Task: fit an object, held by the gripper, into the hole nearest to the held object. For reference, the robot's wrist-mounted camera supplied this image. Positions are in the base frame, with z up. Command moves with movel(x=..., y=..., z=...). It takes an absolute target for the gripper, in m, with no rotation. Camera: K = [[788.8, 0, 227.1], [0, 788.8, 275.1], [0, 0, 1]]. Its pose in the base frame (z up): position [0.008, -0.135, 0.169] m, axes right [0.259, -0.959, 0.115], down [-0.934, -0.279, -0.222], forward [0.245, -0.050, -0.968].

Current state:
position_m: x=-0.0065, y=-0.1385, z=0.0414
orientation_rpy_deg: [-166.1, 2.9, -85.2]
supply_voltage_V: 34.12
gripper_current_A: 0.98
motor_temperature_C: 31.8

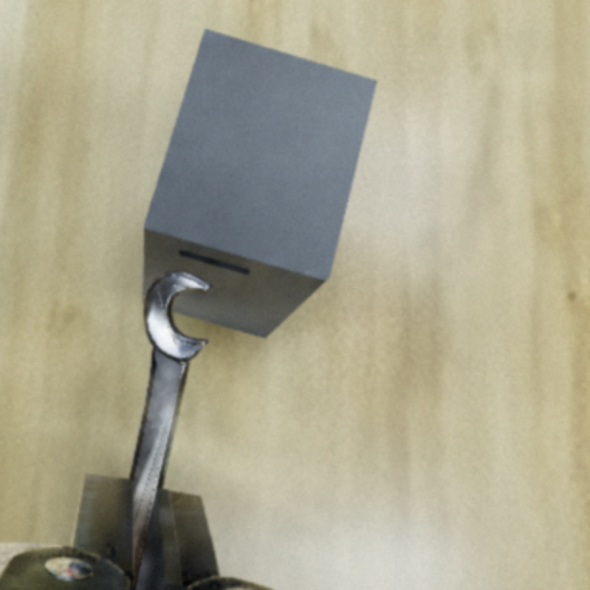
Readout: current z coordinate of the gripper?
0.0414 m

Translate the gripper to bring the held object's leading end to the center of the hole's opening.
movel(x=-0.0030, y=-0.1420, z=0.0381)
